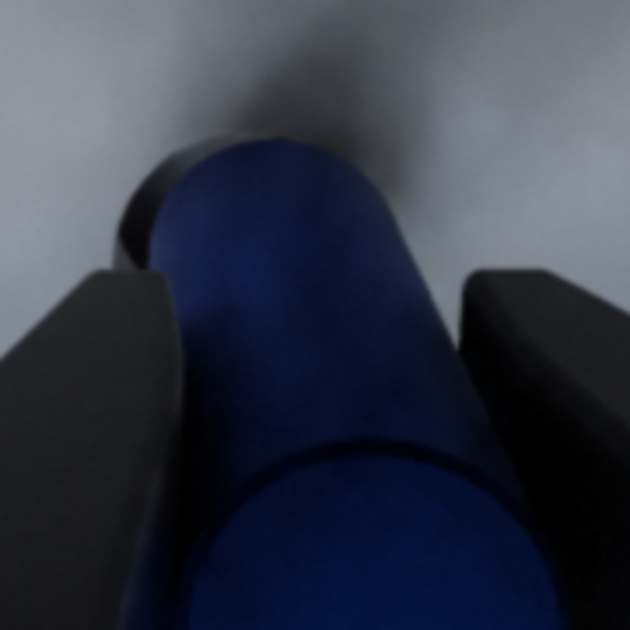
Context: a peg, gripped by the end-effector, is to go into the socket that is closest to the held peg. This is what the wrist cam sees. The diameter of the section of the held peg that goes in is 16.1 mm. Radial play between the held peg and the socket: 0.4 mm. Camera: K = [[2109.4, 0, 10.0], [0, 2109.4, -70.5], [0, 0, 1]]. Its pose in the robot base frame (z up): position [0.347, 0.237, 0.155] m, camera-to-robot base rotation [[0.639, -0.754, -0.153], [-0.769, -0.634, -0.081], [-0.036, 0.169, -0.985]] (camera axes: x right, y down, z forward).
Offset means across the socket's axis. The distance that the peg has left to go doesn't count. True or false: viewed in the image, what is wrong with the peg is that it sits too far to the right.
True
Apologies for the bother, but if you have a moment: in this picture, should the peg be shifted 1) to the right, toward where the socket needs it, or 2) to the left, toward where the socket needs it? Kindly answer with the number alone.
2
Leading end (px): (275, 257)
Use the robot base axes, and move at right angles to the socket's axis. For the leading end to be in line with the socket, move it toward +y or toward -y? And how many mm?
0.2 mm -y
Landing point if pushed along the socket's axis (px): (267, 229)
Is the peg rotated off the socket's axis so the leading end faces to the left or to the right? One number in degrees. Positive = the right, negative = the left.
0
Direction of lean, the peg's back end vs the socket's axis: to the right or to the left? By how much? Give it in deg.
0 deg
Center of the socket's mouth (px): (244, 259)
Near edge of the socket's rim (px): (213, 136)
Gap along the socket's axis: 5.7 mm
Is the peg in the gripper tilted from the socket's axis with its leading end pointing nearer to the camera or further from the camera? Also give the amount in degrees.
1 deg further
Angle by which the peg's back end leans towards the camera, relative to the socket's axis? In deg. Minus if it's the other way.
1
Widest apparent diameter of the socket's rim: 260 px
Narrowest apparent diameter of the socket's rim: 246 px
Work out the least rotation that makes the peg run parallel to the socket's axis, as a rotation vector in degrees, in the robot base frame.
[1, -1, 0]
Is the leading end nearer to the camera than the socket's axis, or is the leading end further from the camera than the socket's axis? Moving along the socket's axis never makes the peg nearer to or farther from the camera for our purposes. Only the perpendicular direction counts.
Nearer
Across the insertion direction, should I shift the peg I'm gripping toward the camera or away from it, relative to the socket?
I should shift it away from the camera.
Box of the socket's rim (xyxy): [114, 135, 372, 382]
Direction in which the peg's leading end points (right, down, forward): [0.04, -0.15, 0.99]
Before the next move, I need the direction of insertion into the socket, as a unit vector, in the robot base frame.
[0.00, 0.00, -1.00]
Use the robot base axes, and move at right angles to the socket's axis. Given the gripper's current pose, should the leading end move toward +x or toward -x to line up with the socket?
-x
